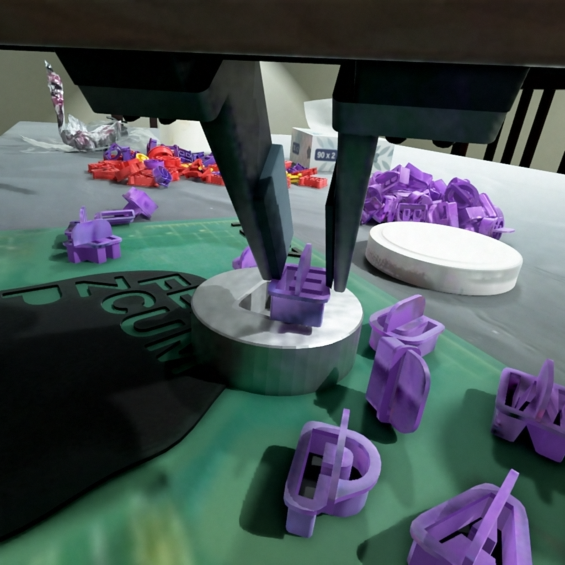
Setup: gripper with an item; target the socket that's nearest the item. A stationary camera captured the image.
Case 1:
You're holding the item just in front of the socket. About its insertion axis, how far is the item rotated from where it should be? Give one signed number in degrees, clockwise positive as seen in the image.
-11°

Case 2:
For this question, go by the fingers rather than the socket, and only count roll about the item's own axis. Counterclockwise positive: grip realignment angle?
-3°

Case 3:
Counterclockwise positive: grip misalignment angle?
+3°

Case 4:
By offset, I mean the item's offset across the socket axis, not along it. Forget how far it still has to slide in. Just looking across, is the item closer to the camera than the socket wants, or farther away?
closer

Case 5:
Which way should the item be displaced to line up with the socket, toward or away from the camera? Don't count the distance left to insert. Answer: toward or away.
away

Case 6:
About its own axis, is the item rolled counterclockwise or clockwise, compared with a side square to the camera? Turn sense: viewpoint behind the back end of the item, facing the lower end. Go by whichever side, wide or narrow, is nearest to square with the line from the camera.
Clockwise
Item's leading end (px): [300, 307]
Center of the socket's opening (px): [278, 298]
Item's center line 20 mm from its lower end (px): [305, 257]
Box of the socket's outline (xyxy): [234, 279, 317, 322]
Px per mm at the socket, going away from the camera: 1.1
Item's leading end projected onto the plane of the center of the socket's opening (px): [299, 316]
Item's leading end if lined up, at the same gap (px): [278, 290]
